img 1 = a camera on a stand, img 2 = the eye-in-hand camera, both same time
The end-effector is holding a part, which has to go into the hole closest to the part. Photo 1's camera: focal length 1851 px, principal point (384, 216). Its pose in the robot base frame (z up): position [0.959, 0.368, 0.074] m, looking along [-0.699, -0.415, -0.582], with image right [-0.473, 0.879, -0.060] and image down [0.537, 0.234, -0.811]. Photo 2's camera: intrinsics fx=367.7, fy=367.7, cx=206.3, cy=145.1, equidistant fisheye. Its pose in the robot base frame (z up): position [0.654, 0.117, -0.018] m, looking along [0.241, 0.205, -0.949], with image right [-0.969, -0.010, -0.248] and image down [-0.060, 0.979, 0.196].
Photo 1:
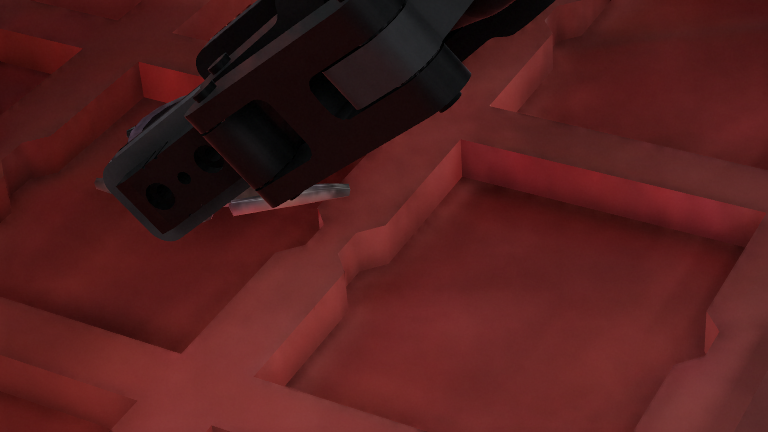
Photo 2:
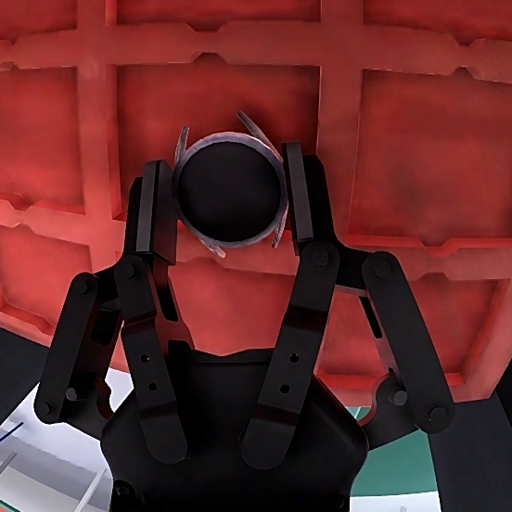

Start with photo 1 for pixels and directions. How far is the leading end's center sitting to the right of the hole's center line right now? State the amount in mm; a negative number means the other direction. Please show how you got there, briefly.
Leading end at (235, 170), hole at (156, 191)
Gap along the axis ≈ 1.8 mm
Pushed straight in, it lands at (236, 176)
Its miss has a component of 81.0 px to the right
Scale that way ≈ 4.47 px/mm
Offset = 81.0 / 4.47 = 18.1 mm
Final answer: 18.1
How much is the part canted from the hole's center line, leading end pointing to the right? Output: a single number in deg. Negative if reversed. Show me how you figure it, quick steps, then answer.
Leading end at (235, 170)
10 mm back along its center line: (229, 131)
If it were straight, that would be at (230, 132)
The difference has a component of 0.7 px to the left
At about 4.52 px/mm, that's 0.7 / 4.52 = 0.2 mm
Its back end leans asin(0.2 / 10) = 1° that way, so its leading end points to the right
Final answer: 1
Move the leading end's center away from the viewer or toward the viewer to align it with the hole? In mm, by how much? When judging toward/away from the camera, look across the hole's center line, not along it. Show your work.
Photo 1: leading end at (235, 170), hole at (156, 191)
Photo 2: leading end at (231, 186), hole at (204, 151)
Let g be the gap along the axis, d the offset away from photo 1's camera, and s the offset to the right in photo 1
s ≈ 18.1 mm
In photo 1 it looks 2.0 mm out along the axis: 0.83 g + 0.56 d - 0.01 s = 2.0
In photo 2 it looks 0.7 mm out along the axis: 0.33 g - 0.94 d + 0.07 s = 0.7
Solving: g = 1.8 mm, d = 1.2 mm
Final answer: 1.2 mm toward
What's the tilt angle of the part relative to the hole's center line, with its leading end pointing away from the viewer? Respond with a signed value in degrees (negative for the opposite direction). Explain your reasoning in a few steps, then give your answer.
Leading end at (235, 170)
10 mm back along its center line: (229, 131)
If it were straight, that would be at (230, 132)
The difference has a component of 1.9 px away from the viewer
At about 2.43 px/mm, that's 1.9 / 2.43 = 0.8 mm
Its back end leans asin(0.8 / 10) = 5° that way, so its leading end points toward the viewer
Final answer: -5
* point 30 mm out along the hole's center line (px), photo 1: (138, 76)
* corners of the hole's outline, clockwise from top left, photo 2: (104, 53), (322, 53), (308, 251), (112, 227)
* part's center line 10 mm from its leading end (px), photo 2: (228, 193)
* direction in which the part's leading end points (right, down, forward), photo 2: [0.20, -0.14, 0.97]
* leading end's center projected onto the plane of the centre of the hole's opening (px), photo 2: (232, 185)
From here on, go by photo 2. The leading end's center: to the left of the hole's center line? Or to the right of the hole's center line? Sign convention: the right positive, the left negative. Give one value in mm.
11.9
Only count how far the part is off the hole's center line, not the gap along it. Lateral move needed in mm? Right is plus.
-11.9 mm
